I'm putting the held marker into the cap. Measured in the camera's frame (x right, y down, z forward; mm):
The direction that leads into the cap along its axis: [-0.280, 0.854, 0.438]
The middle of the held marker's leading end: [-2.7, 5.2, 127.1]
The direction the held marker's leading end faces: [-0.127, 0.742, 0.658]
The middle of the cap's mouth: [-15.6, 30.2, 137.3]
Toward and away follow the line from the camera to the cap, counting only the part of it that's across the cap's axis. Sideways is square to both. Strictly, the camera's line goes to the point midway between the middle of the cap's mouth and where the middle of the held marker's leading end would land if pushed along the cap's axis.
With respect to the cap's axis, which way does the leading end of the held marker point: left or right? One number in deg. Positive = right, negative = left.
7
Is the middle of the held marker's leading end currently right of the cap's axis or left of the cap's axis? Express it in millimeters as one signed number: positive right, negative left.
4.5
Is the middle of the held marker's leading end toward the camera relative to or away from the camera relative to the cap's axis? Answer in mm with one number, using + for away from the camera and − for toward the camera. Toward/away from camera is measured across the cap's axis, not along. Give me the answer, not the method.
2.9
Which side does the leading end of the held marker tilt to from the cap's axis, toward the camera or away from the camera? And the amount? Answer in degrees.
Away, 15°
